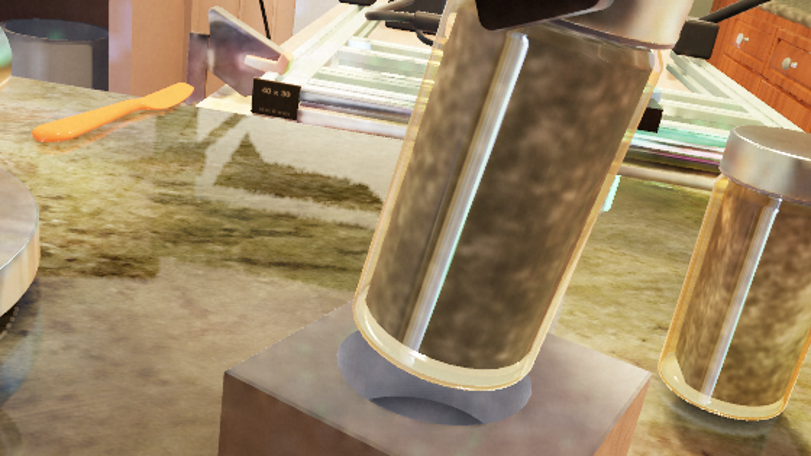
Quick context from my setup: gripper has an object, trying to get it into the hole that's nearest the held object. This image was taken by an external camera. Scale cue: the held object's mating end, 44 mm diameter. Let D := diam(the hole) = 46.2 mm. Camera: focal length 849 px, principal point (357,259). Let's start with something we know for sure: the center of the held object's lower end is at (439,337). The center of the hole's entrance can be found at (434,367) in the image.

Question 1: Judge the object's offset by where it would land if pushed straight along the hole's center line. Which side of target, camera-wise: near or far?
Far.
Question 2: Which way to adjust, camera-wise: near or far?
Near.
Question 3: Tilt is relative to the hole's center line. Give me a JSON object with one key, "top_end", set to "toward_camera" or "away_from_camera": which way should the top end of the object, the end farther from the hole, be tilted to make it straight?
{"top_end": "away_from_camera"}
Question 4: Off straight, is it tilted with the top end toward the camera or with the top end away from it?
Top toward
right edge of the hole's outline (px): (531,387)
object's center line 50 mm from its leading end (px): (512,142)
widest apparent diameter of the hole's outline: 198 px
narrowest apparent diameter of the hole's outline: 99 px
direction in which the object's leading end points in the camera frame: [-0.26, 0.86, 0.44]
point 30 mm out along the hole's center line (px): (455,252)
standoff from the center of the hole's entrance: 7.0 mm
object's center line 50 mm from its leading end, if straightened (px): (478,132)
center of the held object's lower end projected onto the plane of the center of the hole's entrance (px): (434,363)
